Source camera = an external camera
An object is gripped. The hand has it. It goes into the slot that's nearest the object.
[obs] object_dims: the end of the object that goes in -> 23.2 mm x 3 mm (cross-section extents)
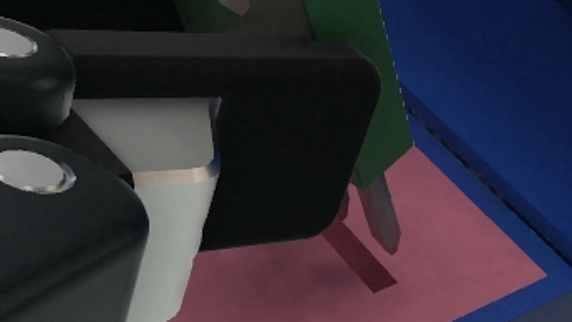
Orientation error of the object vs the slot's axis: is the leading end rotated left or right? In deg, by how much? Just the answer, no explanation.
13.6° right
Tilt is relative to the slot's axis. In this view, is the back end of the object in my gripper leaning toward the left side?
Yes
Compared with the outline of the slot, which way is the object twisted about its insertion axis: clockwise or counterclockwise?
It's twisted counterclockwise.
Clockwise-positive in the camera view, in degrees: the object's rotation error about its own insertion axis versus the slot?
-10.7°
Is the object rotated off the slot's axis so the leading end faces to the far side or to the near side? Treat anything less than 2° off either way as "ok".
far side
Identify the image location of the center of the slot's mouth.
[337, 234]
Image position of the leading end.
[342, 217]
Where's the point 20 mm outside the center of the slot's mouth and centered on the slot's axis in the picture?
[339, 120]
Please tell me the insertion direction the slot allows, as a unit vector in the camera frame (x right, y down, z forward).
[-0.04, 0.65, 0.76]
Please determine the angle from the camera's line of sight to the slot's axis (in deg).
46.7
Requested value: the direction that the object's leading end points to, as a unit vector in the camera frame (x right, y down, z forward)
[0.19, 0.53, 0.82]
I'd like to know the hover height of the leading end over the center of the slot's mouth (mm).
3.2
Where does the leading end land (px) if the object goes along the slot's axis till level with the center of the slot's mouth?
[341, 233]
